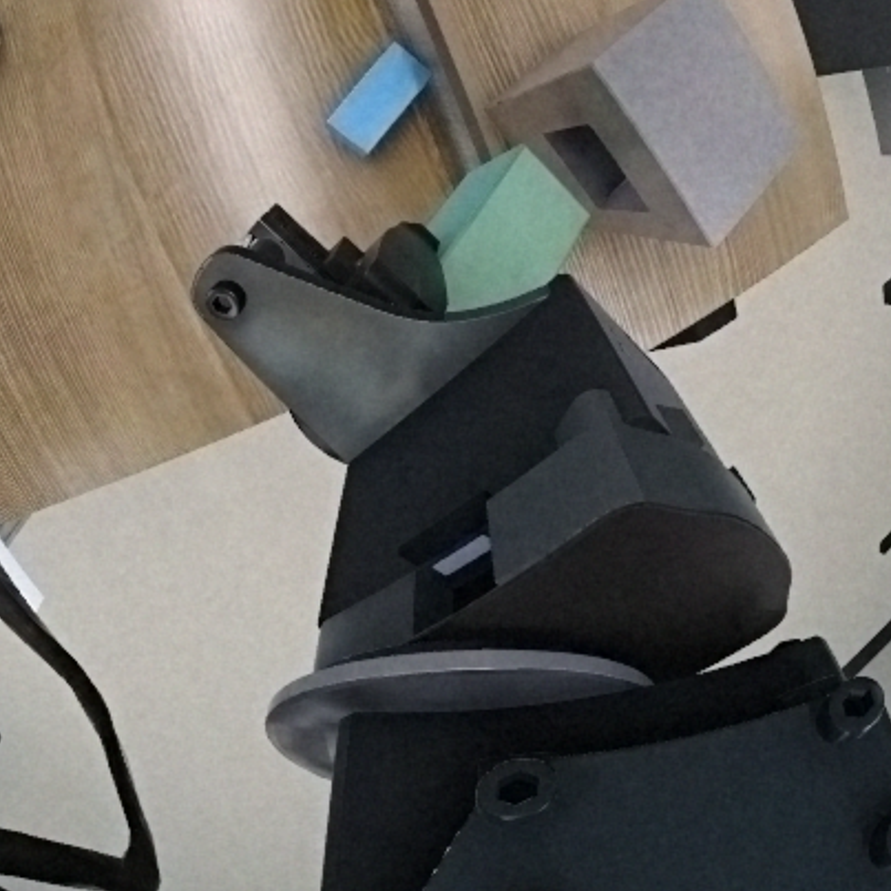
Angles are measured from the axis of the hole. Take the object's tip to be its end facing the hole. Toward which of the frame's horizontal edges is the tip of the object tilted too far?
Toward the top edge
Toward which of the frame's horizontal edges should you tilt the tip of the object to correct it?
Toward the bottom edge
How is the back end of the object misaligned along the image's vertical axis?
Tilted down
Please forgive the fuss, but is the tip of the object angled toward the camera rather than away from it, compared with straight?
No
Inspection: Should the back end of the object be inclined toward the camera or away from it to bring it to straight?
The back end should be inclined 20.3° away from the camera.
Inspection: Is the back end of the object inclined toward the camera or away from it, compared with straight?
The back end is inclined 20.3° toward the camera.
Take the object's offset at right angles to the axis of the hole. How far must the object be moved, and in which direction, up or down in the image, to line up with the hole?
8.9 mm down
